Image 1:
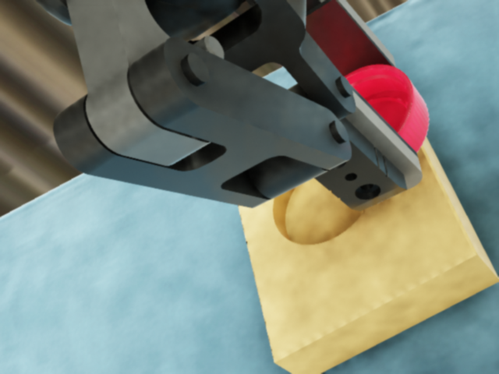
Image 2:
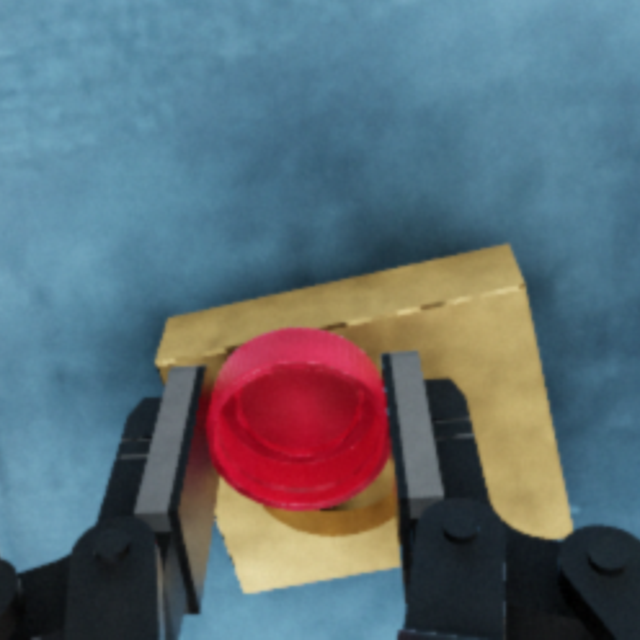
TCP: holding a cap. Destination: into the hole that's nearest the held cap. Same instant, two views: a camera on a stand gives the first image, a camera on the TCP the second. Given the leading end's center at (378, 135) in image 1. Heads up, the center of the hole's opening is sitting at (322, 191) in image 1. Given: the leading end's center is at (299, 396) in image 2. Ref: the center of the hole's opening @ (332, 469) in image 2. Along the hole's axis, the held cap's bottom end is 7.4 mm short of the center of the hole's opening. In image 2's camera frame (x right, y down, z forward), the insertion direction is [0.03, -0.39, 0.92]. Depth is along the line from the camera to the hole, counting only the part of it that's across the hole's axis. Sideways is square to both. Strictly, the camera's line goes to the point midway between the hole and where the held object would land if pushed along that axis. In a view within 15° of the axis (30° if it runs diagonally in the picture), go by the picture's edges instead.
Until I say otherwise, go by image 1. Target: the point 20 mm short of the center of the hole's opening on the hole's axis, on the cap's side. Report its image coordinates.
(286, 158)
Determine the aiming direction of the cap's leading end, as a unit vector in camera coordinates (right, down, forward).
[0.58, 0.47, 0.66]
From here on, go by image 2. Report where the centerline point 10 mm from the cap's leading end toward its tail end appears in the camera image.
(298, 431)
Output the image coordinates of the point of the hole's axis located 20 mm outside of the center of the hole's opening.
(333, 543)
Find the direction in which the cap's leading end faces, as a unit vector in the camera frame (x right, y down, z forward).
[0.01, -0.40, 0.91]
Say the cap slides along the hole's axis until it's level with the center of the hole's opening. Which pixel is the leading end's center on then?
(300, 373)
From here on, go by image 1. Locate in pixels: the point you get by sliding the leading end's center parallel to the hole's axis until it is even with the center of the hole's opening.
(390, 149)
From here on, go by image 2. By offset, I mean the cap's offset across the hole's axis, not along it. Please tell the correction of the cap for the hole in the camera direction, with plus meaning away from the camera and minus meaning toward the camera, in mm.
+23 mm
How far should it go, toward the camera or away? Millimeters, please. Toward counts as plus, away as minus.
-23 mm
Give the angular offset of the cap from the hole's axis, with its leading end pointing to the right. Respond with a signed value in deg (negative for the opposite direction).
-1
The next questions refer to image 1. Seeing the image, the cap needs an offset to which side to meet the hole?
The left
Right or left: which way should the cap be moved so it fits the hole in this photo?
left
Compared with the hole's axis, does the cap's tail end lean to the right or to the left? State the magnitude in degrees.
1° left
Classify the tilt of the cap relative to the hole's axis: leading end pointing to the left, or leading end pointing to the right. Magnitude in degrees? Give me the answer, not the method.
1° right
